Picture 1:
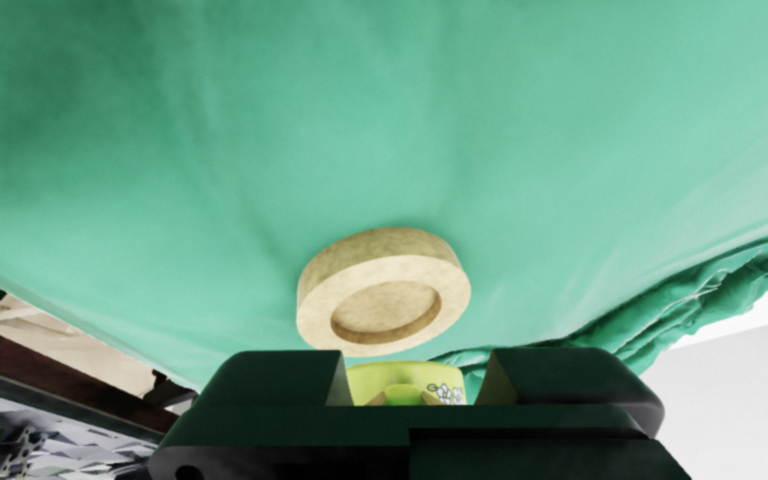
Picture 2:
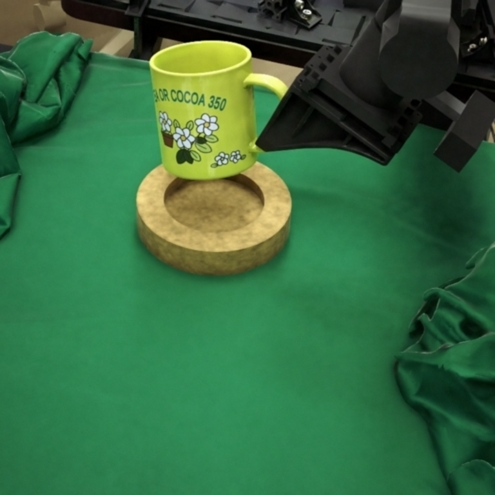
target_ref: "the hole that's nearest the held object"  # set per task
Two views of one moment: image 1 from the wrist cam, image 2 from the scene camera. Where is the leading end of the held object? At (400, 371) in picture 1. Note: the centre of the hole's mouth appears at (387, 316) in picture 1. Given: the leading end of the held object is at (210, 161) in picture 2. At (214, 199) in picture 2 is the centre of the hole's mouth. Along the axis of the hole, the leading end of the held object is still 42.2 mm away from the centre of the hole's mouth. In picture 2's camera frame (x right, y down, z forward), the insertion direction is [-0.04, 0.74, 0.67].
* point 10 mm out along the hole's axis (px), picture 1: (390, 327)
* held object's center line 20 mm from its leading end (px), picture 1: (401, 404)
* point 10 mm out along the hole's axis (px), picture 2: (214, 190)
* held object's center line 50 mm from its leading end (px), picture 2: (205, 107)
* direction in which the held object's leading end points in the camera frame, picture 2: [0.08, 0.89, 0.46]
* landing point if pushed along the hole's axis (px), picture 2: (209, 198)
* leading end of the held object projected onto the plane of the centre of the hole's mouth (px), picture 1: (388, 319)
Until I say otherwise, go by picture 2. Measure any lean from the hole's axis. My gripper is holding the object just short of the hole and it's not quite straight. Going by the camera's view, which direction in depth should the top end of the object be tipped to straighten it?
Toward the camera
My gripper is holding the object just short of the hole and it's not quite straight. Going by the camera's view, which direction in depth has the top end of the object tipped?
Away from the camera
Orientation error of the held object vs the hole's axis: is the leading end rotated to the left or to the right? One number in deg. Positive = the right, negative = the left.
+7
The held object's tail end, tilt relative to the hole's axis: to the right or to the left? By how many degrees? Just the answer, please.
left, 7°
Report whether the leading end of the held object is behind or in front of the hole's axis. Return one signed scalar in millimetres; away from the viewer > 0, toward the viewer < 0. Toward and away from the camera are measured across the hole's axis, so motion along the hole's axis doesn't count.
+1.1
